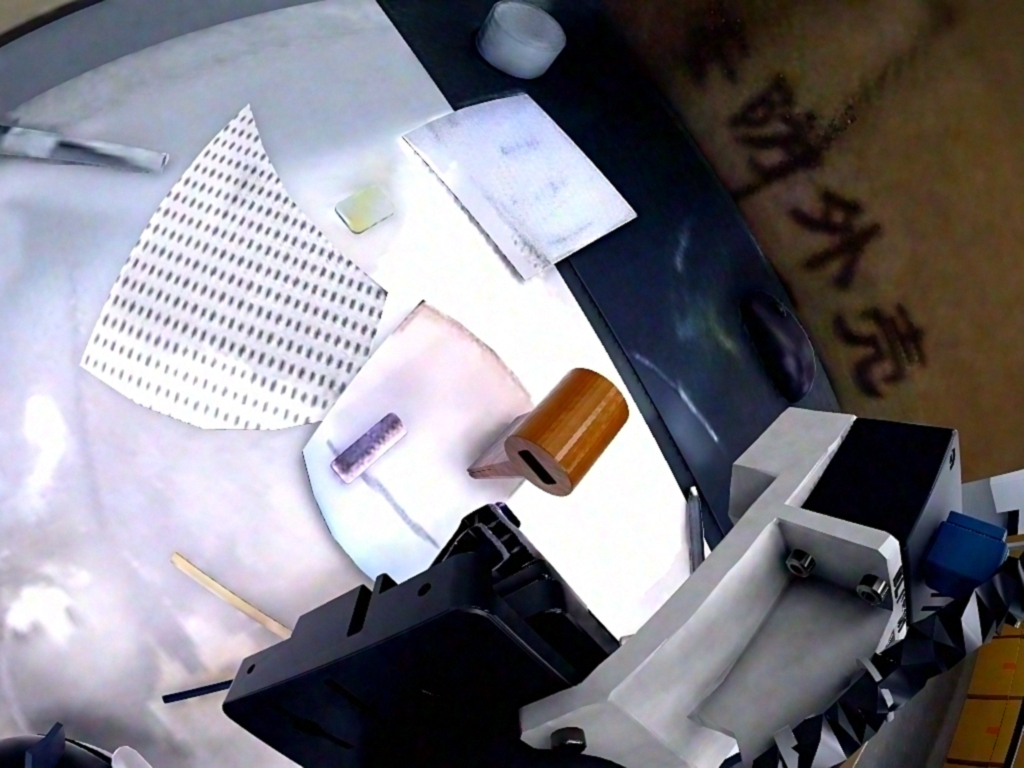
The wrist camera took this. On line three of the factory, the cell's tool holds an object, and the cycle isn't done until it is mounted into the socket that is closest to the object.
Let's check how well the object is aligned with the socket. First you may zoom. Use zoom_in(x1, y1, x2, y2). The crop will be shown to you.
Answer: zoom_in(470, 430, 580, 540)
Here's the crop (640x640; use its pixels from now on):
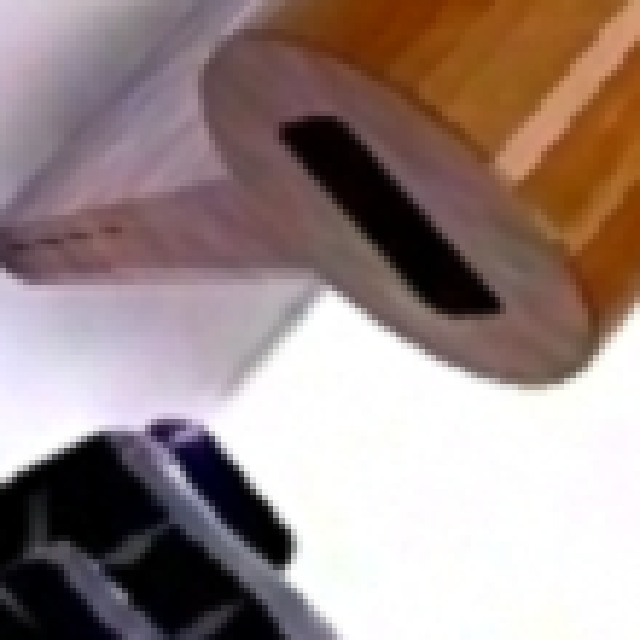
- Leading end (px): (237, 475)
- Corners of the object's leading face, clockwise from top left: (162, 402), (196, 409), (311, 546), (275, 537)
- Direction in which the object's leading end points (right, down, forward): [0.62, -0.62, 0.47]
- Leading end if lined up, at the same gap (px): (205, 430)
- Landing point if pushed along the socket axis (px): (416, 266)
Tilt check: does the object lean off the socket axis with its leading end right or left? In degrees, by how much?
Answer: 0 degrees
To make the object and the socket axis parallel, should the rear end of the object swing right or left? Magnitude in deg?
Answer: 0 degrees
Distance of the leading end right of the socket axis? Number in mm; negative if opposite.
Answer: 3
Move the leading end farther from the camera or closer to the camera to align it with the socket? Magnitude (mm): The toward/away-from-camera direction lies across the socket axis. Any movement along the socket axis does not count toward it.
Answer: 3 mm closer
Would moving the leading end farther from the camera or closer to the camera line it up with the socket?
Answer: Closer
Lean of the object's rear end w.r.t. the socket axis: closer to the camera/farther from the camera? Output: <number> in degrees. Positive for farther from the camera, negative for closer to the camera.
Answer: 0
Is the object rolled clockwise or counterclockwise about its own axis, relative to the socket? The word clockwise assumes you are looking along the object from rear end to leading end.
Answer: Clockwise
